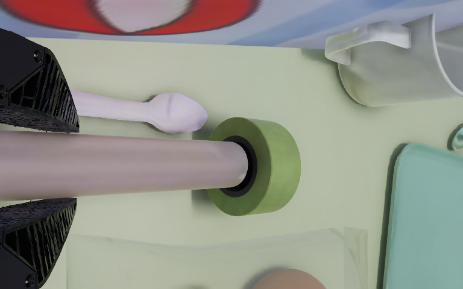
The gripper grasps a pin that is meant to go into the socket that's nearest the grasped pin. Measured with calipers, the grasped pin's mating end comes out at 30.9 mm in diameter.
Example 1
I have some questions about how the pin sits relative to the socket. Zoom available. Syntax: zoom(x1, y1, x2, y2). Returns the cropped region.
zoom(70, 69, 290, 289)
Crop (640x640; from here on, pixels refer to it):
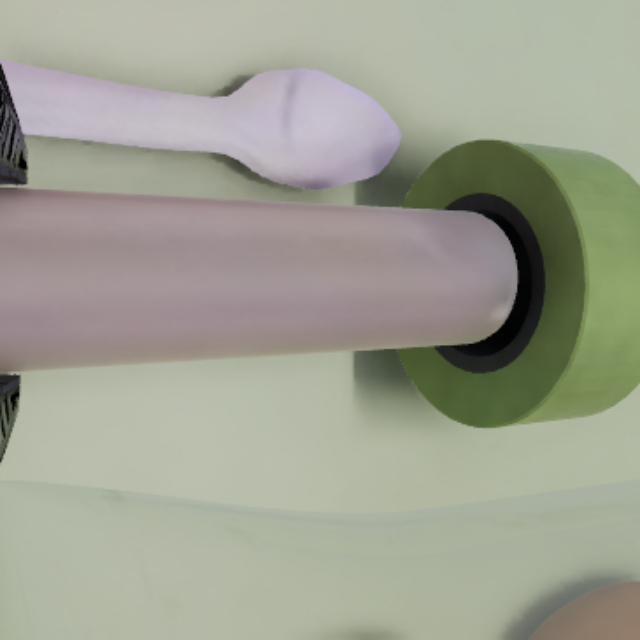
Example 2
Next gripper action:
Shift the pin 6.5 mm away from the camera. Then push it straight in.
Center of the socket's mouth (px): (476, 282)
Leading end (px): (472, 277)
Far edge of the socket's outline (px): (425, 282)
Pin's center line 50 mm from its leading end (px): (297, 278)
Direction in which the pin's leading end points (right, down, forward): [0.70, 0.03, 0.72]
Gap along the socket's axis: 7.6 mm
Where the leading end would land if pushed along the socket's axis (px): (496, 277)
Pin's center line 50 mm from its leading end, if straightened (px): (294, 276)
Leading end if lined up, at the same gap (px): (453, 282)
